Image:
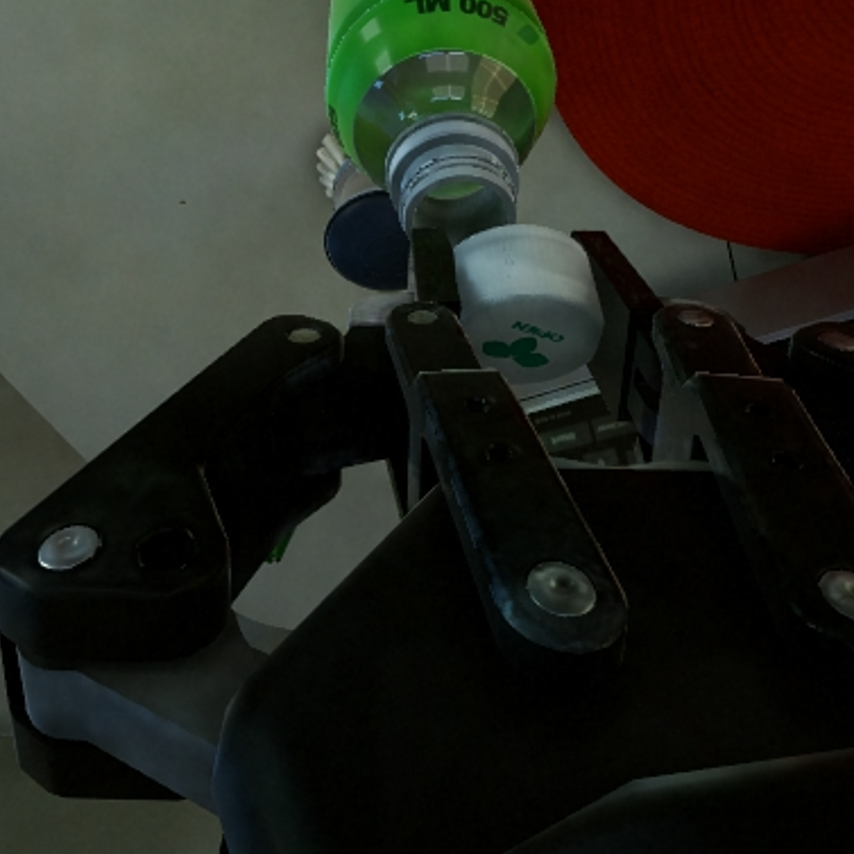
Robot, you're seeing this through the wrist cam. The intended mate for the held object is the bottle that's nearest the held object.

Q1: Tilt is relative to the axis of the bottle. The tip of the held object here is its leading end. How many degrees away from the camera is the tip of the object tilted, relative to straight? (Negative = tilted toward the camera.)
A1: -8°
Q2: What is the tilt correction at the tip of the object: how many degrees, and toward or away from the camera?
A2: 8° away from the camera
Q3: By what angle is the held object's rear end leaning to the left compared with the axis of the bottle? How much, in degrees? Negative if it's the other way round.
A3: 2
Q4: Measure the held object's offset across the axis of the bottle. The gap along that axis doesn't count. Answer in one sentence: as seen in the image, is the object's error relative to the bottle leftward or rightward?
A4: Its error is rightward.
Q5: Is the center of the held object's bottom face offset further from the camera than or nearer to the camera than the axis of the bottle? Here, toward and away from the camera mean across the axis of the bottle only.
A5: nearer
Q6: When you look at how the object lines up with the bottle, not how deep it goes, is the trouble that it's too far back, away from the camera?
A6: No
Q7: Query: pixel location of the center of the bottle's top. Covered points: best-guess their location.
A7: (459, 220)
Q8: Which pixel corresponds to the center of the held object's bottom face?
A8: (512, 272)
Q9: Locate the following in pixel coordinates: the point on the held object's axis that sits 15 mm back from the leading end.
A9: (523, 334)
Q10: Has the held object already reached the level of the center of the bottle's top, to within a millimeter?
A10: no
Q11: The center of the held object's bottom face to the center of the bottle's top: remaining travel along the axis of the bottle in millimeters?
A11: 21.2 mm
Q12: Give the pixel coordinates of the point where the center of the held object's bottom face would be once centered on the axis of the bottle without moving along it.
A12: (470, 285)
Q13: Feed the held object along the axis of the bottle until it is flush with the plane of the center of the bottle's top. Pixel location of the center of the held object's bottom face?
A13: (497, 207)
